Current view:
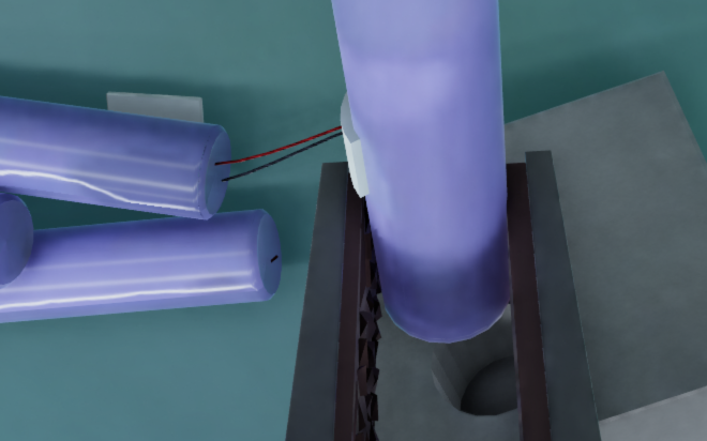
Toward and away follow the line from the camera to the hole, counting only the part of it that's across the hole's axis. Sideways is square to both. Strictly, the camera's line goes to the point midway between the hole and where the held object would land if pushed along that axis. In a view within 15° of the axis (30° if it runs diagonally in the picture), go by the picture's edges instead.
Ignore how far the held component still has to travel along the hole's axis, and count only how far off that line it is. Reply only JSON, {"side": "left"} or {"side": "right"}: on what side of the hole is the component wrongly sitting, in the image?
{"side": "left"}
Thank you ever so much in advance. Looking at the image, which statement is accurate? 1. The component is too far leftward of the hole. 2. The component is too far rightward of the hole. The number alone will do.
1
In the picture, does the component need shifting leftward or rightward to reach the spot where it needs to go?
It needs shifting rightward.
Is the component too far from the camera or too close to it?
Too far from the camera, by 2.3 mm.
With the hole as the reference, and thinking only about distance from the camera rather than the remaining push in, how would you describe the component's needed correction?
Closer to the camera
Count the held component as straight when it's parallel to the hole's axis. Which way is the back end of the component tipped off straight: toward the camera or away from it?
The back end is tipped away from the camera.
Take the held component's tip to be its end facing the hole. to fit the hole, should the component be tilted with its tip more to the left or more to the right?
right
